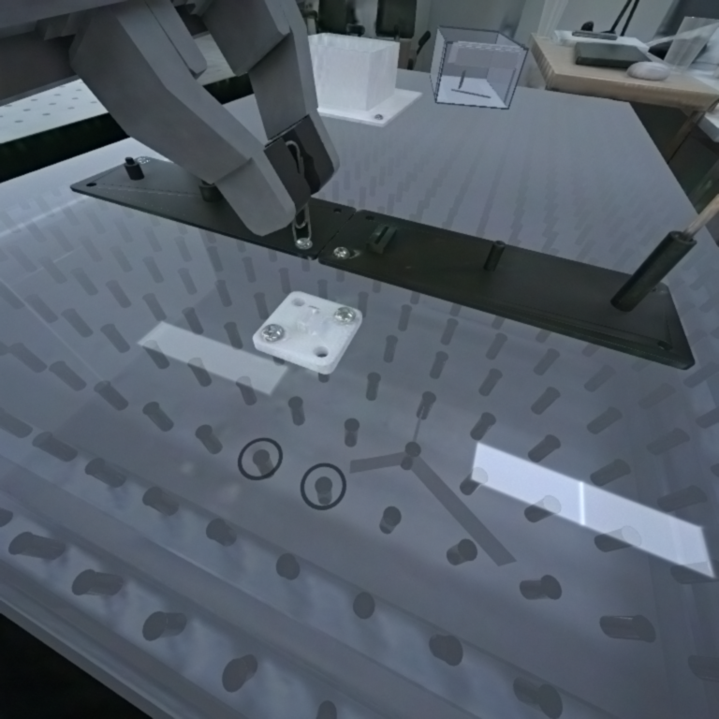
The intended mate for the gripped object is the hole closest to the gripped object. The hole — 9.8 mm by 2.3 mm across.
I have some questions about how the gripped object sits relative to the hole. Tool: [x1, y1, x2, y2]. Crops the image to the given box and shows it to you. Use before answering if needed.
[230, 140, 420, 330]
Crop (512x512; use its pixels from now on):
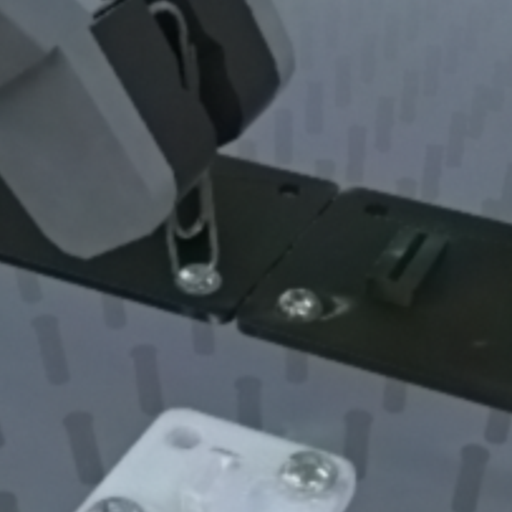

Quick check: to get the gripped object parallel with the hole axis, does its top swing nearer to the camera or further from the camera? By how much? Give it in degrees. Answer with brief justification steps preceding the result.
If it were straight, the gripped object would be seen about 59° from end-on
It's seen about 54° from end-on
Its top leans 59 - 54 = 5° nearer to the camera, so its lower end points further from the camera
Answer: further, 5°

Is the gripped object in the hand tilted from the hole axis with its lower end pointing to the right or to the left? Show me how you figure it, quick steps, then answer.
Lower end at (199, 285)
30 mm back along its center line: (166, 48)
If it were straight, that would be at (176, 38)
The difference has a component of 10.8 px to the left
At about 9.23 px/mm, that's 10.8 / 9.23 = 1.2 mm
Its top leans asin(1.2 / 30) = 2° that way, so its lower end points to the right
Answer: right

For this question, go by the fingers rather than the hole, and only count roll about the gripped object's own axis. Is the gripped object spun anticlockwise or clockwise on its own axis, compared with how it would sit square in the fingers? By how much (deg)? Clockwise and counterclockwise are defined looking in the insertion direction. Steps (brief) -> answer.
Across its lower end, its midline runs from (183, 295) to (214, 276)
Square in the fingers, that would run from (189, 297) to (209, 273)
So it's rolled about 21° clockwise
Answer: clockwise, 21°

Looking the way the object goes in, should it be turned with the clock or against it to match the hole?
Against it

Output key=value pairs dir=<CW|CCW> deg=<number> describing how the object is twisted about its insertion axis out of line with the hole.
dir=CW deg=21

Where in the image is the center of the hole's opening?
(212, 473)

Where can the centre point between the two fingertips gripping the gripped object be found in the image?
(197, 177)

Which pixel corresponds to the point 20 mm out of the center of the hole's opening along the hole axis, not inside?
(203, 375)

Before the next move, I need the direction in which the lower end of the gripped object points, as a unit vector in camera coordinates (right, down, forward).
[-0.03, 0.56, 0.83]

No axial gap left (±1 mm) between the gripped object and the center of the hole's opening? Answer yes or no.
no

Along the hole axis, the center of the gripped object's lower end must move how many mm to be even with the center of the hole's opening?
34.8 mm

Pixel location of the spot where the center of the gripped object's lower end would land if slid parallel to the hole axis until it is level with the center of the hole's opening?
(216, 472)
